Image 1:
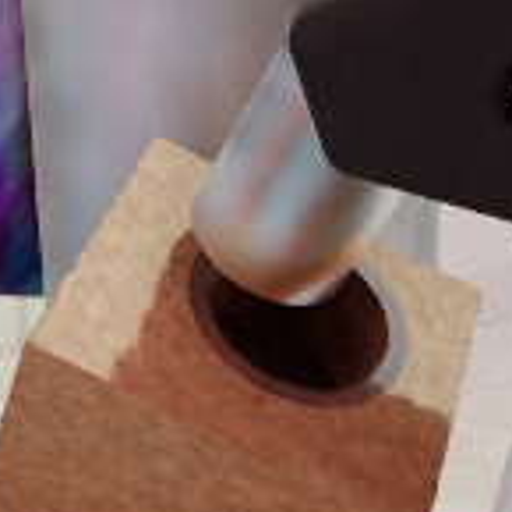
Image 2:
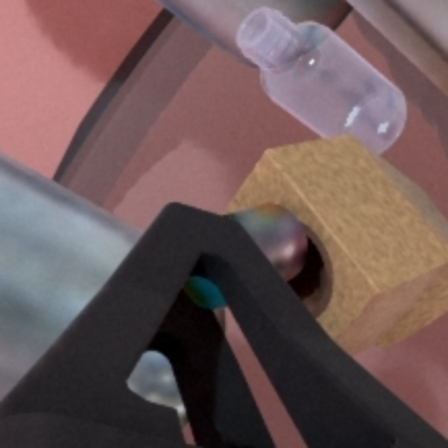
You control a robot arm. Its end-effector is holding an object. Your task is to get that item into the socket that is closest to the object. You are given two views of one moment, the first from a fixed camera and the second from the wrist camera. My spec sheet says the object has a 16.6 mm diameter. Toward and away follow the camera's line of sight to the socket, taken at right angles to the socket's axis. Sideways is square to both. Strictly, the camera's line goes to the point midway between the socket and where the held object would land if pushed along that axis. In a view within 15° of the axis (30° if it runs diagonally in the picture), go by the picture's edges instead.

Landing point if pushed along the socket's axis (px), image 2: (283, 239)
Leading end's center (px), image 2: (273, 242)

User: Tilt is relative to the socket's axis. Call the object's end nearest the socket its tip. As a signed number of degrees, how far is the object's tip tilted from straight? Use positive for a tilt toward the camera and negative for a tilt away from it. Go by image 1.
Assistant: +6°

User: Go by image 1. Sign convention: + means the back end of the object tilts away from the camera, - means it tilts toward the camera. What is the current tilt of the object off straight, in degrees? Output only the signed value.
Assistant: +6
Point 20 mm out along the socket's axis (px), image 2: (220, 294)
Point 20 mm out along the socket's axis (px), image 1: (377, 167)

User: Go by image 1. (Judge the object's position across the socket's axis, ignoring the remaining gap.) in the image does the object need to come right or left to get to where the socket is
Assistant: right
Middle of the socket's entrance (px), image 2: (290, 271)
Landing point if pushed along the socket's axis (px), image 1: (257, 259)
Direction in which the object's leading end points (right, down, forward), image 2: [0.67, -0.02, 0.74]
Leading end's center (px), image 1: (267, 239)

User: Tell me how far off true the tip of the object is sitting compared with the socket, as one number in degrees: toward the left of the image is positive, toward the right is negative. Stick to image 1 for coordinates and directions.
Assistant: 5°
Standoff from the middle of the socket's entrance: 3.2 mm
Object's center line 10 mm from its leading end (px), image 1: (313, 168)

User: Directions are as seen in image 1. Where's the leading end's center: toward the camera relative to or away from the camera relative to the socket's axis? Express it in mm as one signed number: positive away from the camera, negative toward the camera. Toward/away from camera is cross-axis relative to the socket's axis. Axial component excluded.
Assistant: +3.3

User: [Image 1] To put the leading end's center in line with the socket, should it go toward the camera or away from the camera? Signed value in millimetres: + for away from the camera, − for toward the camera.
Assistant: -3.3
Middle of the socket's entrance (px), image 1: (298, 308)
